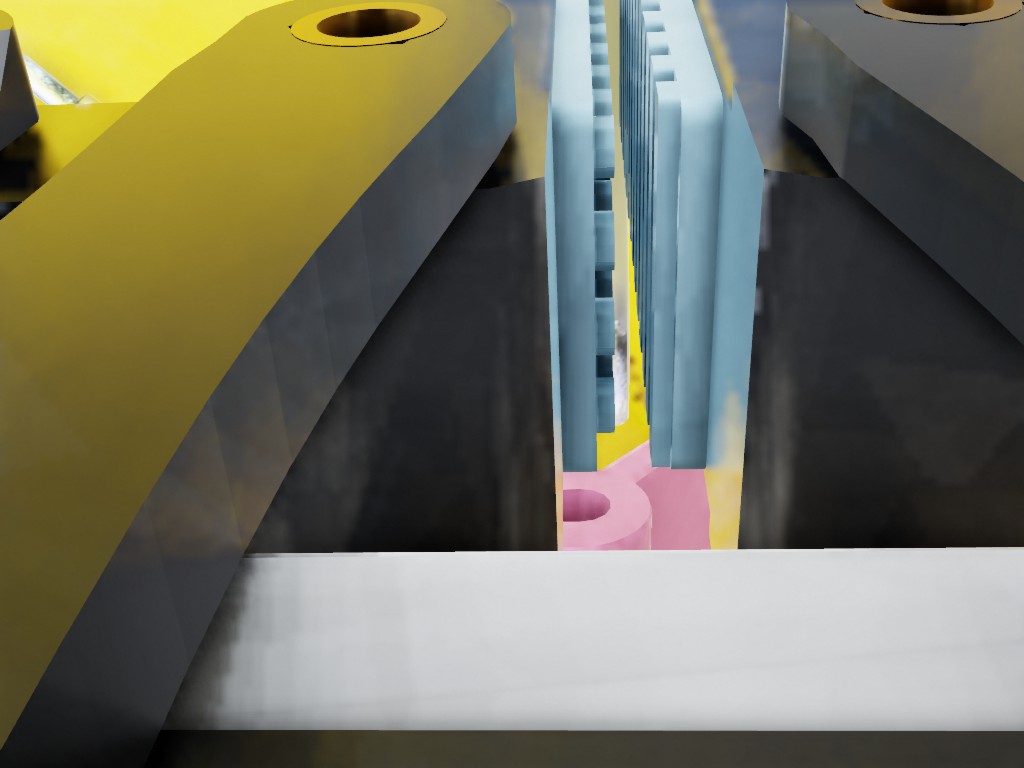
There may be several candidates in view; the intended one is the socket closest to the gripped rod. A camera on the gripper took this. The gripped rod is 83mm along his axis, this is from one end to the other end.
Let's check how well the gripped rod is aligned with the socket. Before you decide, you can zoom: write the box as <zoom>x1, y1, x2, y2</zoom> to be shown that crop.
<zoom>420, 120, 940, 640</zoom>
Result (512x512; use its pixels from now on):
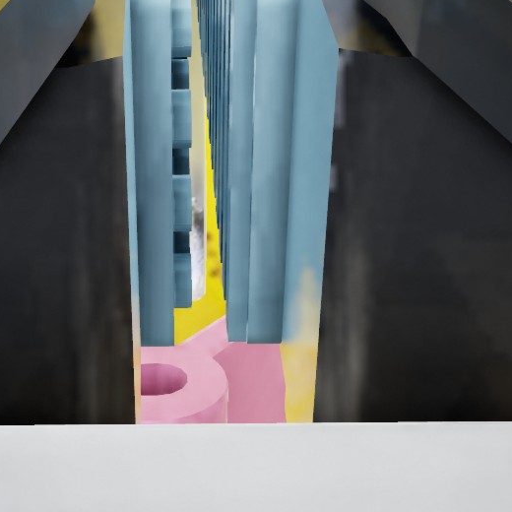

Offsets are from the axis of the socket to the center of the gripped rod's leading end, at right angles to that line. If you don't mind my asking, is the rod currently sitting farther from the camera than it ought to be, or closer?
closer

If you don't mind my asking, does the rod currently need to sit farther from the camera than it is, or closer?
farther
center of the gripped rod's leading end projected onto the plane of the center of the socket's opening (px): (189, 393)
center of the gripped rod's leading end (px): (190, 294)
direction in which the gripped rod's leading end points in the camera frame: [0.04, 0.84, 0.54]
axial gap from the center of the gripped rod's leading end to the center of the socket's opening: 14 mm
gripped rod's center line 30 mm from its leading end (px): (193, 54)
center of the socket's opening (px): (150, 379)

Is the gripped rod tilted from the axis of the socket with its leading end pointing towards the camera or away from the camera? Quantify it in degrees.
away, 7.4°

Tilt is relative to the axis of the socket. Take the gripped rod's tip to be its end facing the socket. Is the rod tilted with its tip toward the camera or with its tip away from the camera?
It's tilted 7.4° with its tip away from the camera.

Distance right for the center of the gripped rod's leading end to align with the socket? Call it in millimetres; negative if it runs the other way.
-5

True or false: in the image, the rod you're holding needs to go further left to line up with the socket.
True
